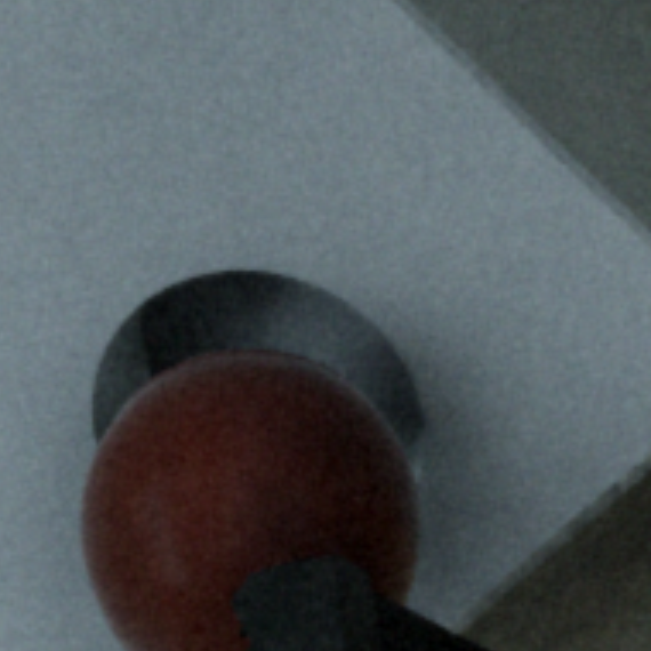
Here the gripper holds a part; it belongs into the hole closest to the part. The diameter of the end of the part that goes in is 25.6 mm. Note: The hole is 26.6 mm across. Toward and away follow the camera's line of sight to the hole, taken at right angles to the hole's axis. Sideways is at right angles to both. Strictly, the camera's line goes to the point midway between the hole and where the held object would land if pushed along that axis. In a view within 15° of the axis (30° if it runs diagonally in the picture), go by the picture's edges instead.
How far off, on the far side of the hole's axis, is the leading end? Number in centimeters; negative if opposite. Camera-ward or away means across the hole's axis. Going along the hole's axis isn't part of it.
0.0
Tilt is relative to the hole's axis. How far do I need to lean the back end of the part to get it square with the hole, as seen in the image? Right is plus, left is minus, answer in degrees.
-18°
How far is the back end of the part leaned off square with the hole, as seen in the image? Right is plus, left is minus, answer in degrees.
18°
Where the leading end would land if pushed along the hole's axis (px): (255, 431)
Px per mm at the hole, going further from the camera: 11.2
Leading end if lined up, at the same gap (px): (245, 454)
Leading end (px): (244, 456)
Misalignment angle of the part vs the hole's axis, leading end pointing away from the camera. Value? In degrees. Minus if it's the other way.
-8
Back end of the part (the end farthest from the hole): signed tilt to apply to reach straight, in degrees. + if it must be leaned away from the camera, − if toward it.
-8°
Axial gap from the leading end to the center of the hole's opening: 0.4 cm
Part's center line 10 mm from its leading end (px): (252, 545)
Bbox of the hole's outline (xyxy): [93, 270, 424, 577]
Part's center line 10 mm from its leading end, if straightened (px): (218, 518)
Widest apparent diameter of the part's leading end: 289 px
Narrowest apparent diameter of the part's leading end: 218 px
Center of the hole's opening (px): (256, 429)
